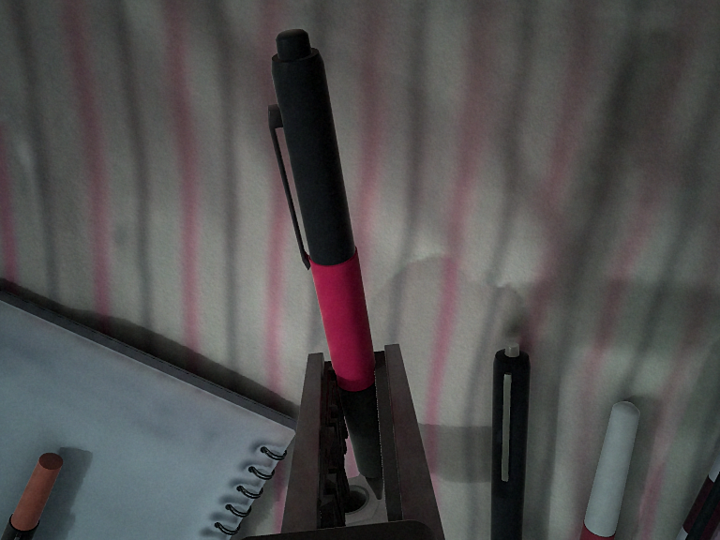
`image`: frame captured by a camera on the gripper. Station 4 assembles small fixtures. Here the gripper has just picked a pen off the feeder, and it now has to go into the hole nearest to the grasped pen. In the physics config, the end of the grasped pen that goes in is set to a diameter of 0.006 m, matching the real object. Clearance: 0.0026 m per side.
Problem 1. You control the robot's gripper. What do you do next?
Tilt the pen's rear end 16° away from the viewer, pivoting on its leading end. Move the pen 9.3 mm to the left and 2.8 mm away from the viewer. Then push it straight in.
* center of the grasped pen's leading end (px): (379, 496)
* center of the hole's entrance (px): (348, 499)
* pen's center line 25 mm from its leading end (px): (369, 445)
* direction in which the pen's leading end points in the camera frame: [0.13, 0.80, 0.58]
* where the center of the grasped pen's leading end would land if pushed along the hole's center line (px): (379, 498)
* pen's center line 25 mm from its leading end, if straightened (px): (365, 428)
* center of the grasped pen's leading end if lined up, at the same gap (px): (348, 497)
